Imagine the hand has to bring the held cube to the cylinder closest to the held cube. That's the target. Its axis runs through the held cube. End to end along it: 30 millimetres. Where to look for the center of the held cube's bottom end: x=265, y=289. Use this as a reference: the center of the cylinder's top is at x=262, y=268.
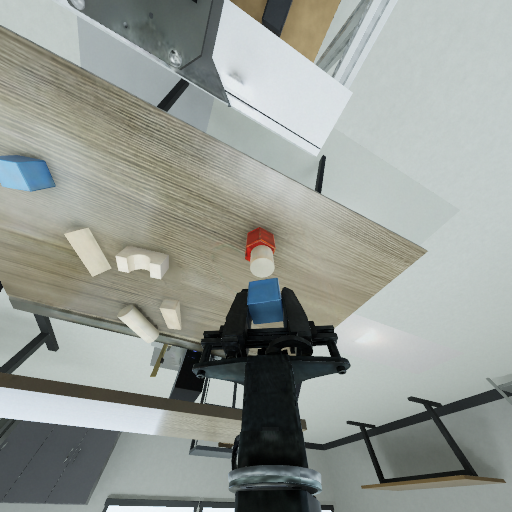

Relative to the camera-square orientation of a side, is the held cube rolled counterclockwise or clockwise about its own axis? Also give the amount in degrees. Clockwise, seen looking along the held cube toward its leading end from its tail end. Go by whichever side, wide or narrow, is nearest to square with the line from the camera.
9 degrees counterclockwise
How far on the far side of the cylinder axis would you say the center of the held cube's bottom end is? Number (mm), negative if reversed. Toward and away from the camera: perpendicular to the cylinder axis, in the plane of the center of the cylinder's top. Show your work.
Leading end at x=265, y=289, cylinder at x=262, y=268
Gap along the axis ≈ 30.5 mm
Pushed straight on, it lands at x=264, y=271
Its miss has a component of 2.9 px away from the camera
Scale that way ≈ 0.68 px/mm
Offset = 2.9 / 0.68 = 4.3 mm
=> +4.3
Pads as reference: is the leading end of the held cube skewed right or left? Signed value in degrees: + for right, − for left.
0
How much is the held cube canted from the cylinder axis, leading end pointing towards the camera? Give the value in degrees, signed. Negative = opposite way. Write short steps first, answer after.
If it were straight, the held cube would be seen about 45° from end-on
It's seen about 44° from end-on
Its tail end leans 45 - 44 = 1° towards the camera, so its leading end points away from the camera
=> -1
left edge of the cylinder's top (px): x=249, y=268
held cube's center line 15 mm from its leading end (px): x=265, y=300
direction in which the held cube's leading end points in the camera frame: [0.02, -0.54, 0.84]
